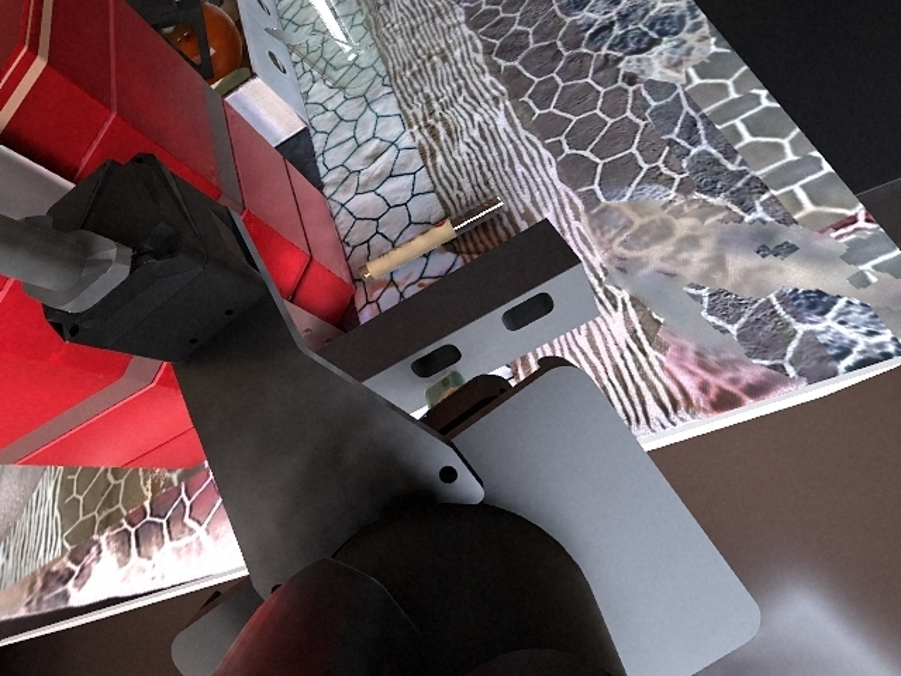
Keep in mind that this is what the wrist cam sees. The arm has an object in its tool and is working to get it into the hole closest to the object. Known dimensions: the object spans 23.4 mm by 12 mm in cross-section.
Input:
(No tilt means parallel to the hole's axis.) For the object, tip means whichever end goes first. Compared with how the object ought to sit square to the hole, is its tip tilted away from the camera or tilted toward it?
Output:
Away from the camera

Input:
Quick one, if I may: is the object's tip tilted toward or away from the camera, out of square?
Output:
Away

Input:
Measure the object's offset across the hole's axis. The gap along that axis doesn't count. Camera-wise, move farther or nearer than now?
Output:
Nearer

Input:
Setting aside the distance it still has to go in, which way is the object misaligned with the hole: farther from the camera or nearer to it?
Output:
Farther

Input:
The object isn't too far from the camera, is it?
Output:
Yes, it is.
